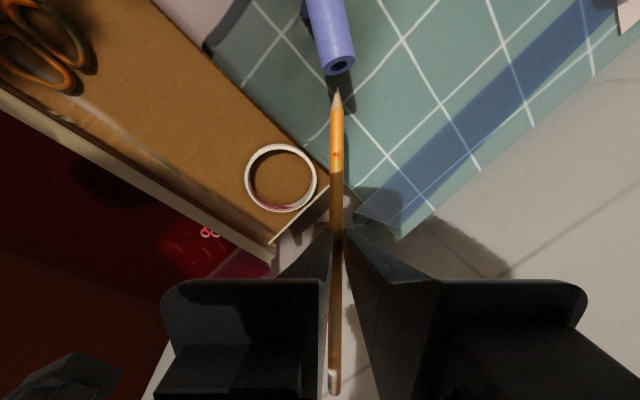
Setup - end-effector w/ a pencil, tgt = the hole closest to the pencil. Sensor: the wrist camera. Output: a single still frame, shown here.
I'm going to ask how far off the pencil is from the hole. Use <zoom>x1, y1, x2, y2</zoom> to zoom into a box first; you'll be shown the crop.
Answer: <zoom>280, 30, 400, 150</zoom>
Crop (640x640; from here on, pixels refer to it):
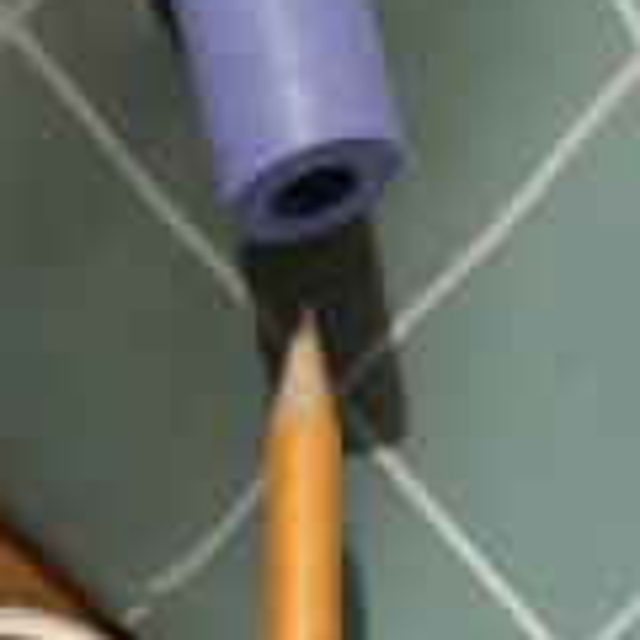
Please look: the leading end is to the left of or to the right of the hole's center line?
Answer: Left
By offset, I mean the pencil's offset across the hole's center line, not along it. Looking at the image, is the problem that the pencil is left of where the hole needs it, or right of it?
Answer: It's left of it.
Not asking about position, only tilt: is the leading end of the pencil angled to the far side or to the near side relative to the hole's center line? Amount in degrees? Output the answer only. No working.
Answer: Far side, 11°
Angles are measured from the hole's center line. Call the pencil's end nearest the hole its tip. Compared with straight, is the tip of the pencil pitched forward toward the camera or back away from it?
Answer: The tip is pitched back away from the camera.
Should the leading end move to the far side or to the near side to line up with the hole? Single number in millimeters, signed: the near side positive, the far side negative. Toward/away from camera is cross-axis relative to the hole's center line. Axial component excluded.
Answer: 5.2
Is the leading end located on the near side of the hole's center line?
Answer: No
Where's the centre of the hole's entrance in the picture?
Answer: [313, 193]
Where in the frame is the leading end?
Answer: [305, 300]
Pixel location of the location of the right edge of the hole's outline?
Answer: [359, 176]
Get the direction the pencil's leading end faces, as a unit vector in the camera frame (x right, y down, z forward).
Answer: [0.01, -1.00, -0.01]
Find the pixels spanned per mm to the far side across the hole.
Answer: 4.9
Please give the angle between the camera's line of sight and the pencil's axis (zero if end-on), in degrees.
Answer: 61°
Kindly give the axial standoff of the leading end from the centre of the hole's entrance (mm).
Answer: 7.0 mm
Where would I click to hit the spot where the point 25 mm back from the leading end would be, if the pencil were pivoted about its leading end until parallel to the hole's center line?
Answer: [362, 547]
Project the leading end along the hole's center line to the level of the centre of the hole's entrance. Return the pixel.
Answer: [289, 228]
